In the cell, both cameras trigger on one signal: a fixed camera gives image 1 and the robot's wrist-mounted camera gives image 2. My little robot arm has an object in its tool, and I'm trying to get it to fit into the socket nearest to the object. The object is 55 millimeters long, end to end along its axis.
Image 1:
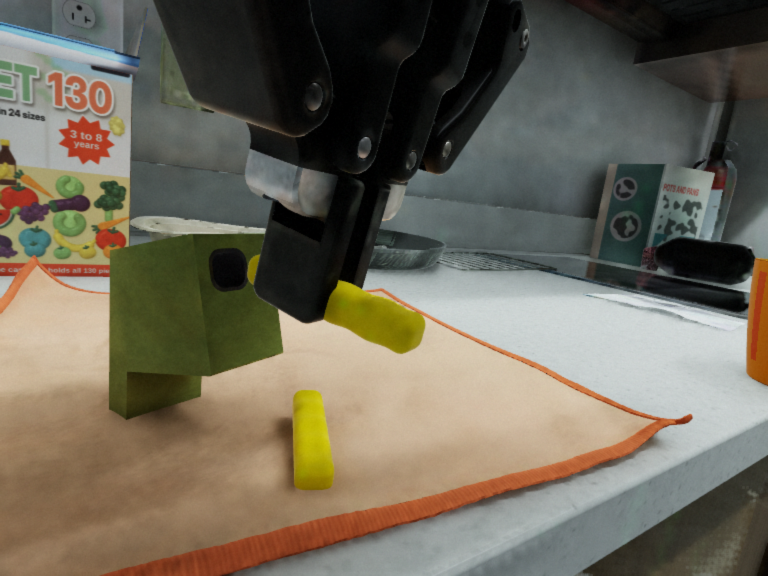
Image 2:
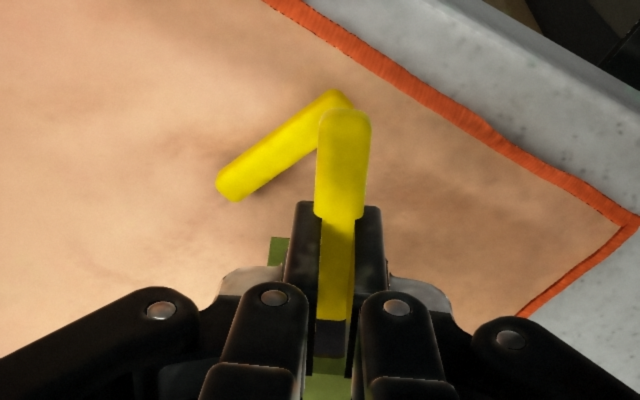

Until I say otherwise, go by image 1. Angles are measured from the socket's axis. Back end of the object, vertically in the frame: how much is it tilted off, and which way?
22.8°, down
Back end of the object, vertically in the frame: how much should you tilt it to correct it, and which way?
22.8°, up
